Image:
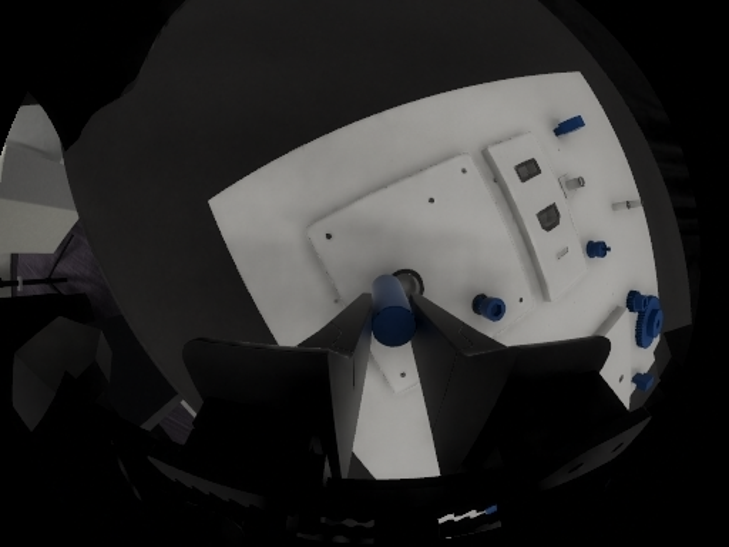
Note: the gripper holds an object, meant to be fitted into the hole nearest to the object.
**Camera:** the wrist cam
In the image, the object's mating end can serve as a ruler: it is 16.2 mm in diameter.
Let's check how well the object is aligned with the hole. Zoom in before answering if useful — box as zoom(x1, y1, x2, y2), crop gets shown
zoom(330, 220, 480, 370)
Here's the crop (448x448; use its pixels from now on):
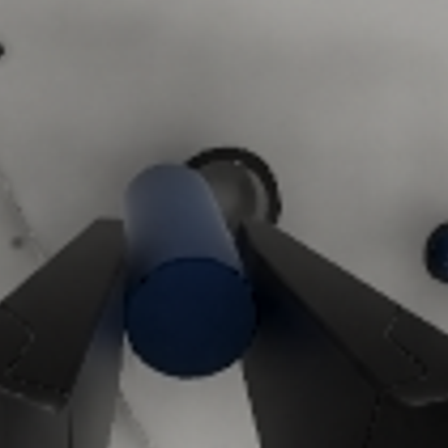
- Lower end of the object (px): (168, 206)
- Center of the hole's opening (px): (224, 206)
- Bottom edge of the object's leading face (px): (167, 248)
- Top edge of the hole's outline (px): (224, 160)
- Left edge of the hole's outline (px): (177, 207)
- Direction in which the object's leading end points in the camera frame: [0.02, -0.21, 0.98]
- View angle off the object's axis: 16 deg
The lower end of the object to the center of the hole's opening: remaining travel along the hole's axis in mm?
Can't tell exactly from nearly end-on: about 0 to 16 mm. A side view would help.
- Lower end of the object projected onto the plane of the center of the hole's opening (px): (165, 204)
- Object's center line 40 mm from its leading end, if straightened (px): (219, 237)
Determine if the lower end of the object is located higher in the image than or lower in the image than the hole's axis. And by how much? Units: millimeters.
Higher, 0.6 mm
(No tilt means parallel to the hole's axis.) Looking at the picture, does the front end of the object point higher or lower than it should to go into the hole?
higher
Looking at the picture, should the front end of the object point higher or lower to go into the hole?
lower
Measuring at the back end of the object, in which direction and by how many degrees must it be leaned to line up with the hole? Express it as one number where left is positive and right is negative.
-6°
